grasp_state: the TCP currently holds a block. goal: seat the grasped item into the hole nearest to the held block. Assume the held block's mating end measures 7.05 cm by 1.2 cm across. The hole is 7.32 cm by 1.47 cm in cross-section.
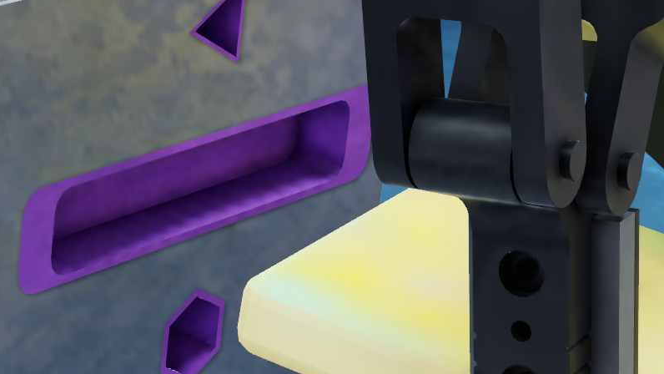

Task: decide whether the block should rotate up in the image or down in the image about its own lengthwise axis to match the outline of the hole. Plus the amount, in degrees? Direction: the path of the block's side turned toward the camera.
Down, 0.4 deg

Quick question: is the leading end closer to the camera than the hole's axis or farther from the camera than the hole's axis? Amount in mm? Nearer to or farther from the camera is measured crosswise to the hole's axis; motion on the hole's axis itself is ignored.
Closer, 0.2 mm

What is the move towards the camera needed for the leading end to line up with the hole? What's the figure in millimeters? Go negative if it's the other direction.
-0.2

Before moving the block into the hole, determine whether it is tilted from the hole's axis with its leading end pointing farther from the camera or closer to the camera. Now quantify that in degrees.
Closer, 9.4 deg
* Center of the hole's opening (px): [208, 183]
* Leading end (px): [345, 244]
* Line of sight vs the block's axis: 67.1 deg
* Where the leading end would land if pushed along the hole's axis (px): [205, 188]
